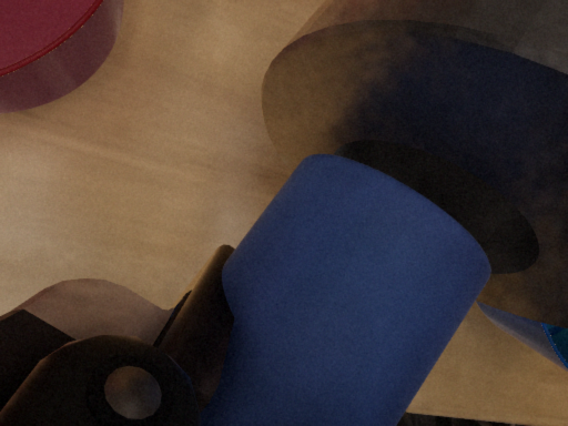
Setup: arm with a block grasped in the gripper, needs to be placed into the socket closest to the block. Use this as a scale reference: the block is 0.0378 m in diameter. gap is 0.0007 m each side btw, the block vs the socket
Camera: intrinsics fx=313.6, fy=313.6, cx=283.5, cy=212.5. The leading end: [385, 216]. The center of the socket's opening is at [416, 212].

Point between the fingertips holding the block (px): [270, 332]
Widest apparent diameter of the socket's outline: 229 px
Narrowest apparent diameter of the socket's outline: 94 px
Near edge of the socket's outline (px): [454, 163]
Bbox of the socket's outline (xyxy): [331, 139, 538, 273]
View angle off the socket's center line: 66°
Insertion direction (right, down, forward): [0.59, -0.78, 0.20]
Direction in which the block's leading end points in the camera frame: [0.59, -0.80, 0.11]
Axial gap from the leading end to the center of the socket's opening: 5 mm
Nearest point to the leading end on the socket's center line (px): [403, 232]
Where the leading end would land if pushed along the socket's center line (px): [398, 197]

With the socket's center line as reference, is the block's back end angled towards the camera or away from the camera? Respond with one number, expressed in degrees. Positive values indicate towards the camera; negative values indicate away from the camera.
-5

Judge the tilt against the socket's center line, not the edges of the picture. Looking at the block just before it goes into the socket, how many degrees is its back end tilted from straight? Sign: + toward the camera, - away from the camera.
-5°

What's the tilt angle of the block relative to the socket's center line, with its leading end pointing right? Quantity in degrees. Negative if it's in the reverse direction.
1

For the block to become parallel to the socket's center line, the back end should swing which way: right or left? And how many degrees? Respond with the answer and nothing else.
Right, 1°

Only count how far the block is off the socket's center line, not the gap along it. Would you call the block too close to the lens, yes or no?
Yes

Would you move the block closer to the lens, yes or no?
No
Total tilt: 5°
